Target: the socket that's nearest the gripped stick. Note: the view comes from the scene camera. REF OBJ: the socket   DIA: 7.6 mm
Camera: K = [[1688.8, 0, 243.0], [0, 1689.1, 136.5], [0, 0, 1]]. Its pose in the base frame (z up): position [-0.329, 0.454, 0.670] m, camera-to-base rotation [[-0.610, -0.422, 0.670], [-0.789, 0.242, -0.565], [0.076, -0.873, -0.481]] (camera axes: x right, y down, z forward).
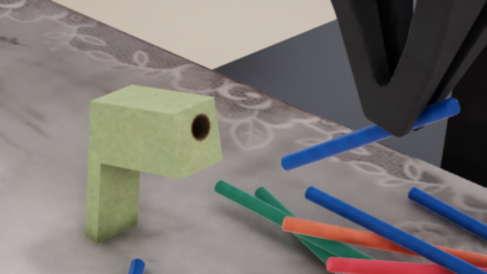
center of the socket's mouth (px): [200, 127]
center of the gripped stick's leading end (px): [286, 163]
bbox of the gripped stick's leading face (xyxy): [280, 155, 293, 171]
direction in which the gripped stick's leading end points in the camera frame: [-0.57, 0.22, 0.79]
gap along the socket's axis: 31 mm
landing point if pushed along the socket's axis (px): [212, 150]
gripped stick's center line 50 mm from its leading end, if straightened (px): [418, 187]
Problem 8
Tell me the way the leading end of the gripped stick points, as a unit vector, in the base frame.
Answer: [0.79, 0.06, -0.61]
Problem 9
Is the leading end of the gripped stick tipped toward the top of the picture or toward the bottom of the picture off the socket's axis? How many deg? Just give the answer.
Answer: down, 18°
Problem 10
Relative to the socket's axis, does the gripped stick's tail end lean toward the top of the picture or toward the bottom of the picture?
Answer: up
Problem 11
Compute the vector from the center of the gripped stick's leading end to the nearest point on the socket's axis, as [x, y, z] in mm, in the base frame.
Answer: [1.8, 4.0, 8.4]
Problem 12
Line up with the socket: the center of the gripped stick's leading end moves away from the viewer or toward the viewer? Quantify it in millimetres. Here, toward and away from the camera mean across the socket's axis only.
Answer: toward, 7 mm
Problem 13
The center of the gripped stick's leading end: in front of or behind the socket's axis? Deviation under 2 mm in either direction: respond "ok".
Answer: behind
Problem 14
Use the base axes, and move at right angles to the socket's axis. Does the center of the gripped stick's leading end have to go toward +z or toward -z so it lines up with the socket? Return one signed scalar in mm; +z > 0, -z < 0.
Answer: 8
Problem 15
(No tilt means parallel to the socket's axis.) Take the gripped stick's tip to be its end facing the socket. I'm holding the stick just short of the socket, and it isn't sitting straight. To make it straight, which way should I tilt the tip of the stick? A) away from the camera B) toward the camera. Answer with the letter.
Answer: B
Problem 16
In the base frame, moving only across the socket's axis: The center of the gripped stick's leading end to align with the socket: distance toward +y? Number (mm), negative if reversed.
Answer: 4
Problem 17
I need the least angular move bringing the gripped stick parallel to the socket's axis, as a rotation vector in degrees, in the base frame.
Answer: [5, -21, 4]
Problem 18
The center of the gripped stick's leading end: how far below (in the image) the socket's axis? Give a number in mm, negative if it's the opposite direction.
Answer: 6
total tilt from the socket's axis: 22°
